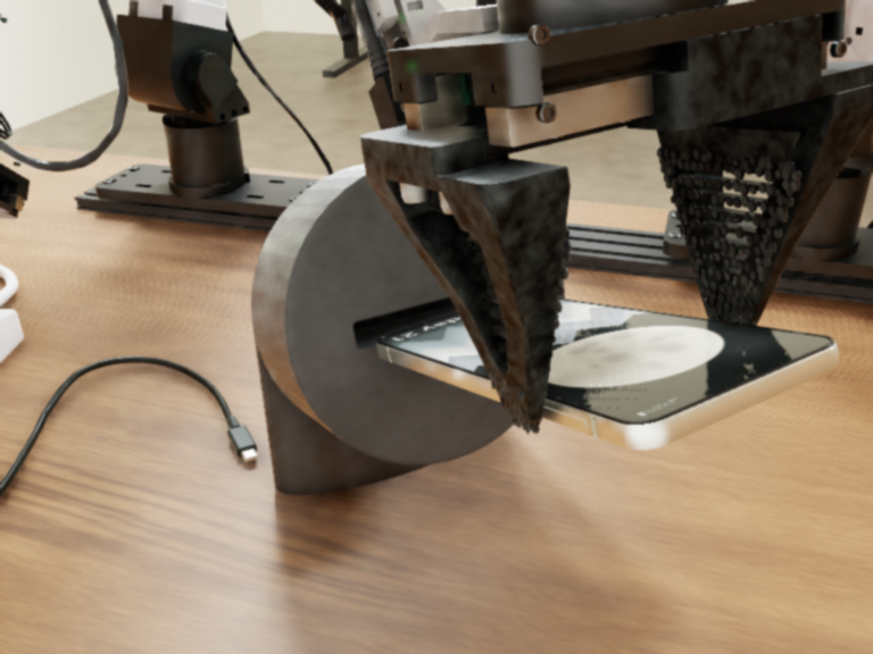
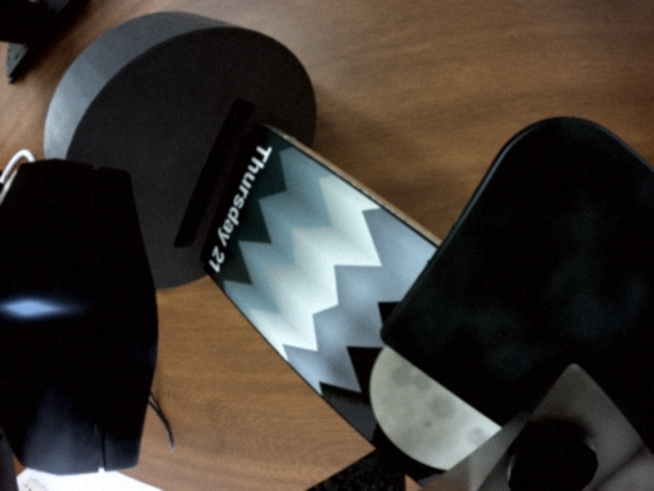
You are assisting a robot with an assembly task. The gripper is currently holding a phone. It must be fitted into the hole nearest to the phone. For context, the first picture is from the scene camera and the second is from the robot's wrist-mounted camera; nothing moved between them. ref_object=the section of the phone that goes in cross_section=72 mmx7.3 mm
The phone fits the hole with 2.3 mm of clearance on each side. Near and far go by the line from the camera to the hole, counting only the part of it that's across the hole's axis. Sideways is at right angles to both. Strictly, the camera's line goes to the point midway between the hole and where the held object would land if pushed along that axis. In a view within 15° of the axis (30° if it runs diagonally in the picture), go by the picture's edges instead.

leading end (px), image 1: [448, 323]
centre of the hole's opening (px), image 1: [436, 314]
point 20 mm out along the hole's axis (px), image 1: [457, 320]
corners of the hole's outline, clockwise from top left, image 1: [352, 322], [509, 281], [513, 306], [357, 350]
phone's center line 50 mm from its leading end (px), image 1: [510, 337]
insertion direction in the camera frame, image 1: [-0.44, -0.13, 0.89]
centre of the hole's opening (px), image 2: [209, 178]
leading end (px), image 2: [227, 195]
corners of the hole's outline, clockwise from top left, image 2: [237, 97], [256, 104], [191, 246], [172, 247]
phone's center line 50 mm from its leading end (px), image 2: [305, 268]
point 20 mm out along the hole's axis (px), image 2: [234, 202]
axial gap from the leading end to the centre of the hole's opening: 13 mm
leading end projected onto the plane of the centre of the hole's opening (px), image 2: [212, 181]
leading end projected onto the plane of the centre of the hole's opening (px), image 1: [435, 319]

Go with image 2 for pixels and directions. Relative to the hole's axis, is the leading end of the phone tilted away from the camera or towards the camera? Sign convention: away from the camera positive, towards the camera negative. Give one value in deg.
1

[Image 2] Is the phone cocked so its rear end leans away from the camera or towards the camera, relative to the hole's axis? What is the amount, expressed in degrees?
towards, 1 degree

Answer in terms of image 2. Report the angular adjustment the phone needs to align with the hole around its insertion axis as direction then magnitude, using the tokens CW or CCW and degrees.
CW 2

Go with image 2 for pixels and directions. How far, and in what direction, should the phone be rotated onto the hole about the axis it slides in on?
2 degrees clockwise

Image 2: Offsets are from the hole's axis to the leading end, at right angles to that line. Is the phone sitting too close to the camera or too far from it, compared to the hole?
Too far

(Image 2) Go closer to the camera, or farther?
Closer.

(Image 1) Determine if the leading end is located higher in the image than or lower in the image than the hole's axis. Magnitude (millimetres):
lower, 2 mm

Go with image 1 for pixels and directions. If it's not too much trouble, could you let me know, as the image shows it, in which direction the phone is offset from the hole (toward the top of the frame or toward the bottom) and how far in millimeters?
Toward the bottom of the frame, 2 mm
